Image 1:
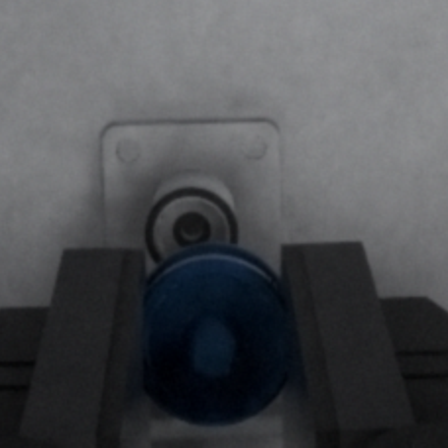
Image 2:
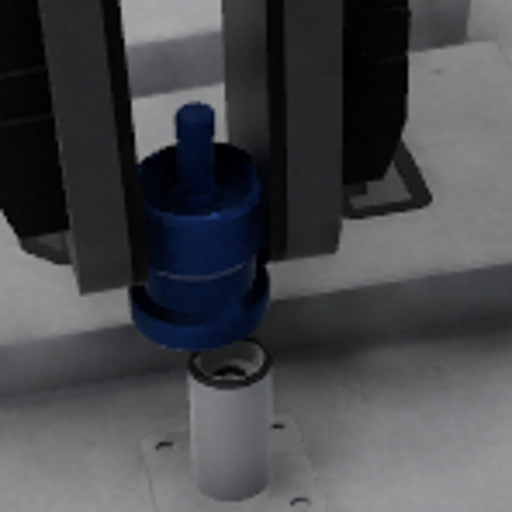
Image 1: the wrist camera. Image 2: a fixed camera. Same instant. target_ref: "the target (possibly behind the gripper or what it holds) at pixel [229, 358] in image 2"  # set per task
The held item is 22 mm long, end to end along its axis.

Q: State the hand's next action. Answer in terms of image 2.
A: Tilt the held item's back end 4 deg away from the viewer, pivoting on its leading end. Shift the held item 2.9 mm to the right and 7.3 mm toward the viewer. Then slide it straight on.
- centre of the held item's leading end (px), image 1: (211, 322)
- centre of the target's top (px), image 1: (191, 235)
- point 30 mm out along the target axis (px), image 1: (188, 290)
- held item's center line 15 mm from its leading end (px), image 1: (212, 342)
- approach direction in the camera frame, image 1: [-0.03, 0.06, 1.00]
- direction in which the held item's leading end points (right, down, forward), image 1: [-0.02, 0.13, 0.99]
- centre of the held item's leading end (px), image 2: (199, 307)
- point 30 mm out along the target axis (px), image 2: (225, 66)
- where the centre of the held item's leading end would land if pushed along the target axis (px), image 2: (199, 316)
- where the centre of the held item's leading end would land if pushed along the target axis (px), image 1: (211, 320)
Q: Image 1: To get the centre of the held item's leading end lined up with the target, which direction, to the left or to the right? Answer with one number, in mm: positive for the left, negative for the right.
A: 1.8
